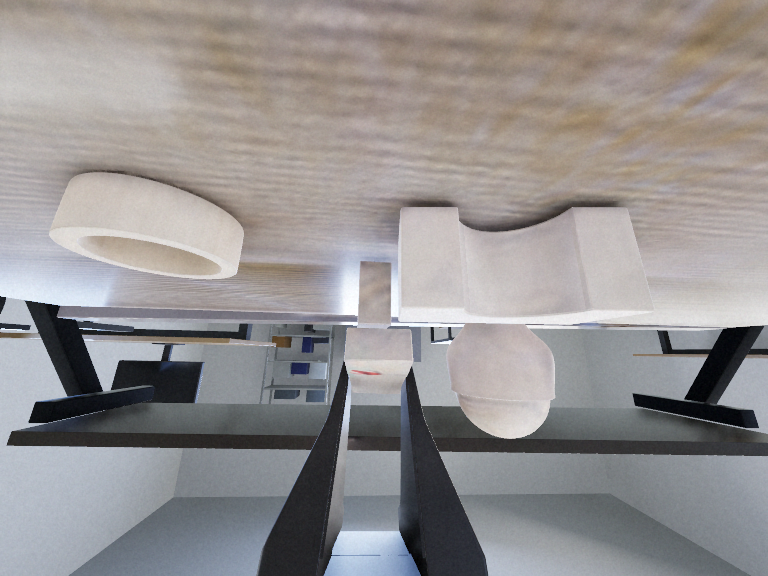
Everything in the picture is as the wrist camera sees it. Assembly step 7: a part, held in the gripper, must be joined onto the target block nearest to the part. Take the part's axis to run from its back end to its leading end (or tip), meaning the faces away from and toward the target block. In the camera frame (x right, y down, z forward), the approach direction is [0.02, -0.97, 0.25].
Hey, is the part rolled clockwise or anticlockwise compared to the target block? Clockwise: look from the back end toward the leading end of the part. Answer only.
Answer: Anticlockwise

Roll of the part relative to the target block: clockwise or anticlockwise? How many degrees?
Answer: Anticlockwise, 4 deg

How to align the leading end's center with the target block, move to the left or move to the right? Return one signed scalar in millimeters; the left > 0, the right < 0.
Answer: 3.8

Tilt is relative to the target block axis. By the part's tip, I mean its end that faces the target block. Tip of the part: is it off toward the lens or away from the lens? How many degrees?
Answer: Away from the lens, 20°

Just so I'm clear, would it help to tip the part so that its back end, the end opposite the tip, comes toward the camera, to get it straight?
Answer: No

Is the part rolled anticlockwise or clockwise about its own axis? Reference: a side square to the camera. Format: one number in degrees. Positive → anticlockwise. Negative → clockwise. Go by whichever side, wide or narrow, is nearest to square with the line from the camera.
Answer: 0

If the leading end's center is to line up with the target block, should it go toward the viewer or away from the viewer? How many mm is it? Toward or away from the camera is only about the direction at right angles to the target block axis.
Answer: Unclear from this view: somewhere between 13.0 mm toward and 13.0 mm away. A closer look or another angle would help.

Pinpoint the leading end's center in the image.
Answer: (377, 351)

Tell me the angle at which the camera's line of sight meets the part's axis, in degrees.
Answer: 70 deg

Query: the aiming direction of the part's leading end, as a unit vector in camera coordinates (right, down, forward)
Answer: [0.02, -0.82, 0.57]

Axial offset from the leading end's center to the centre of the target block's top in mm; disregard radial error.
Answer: 11.4 mm

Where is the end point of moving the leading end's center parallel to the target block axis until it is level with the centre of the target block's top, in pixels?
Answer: (377, 330)

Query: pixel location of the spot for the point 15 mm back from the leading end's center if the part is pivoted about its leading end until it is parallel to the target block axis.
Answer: (376, 381)
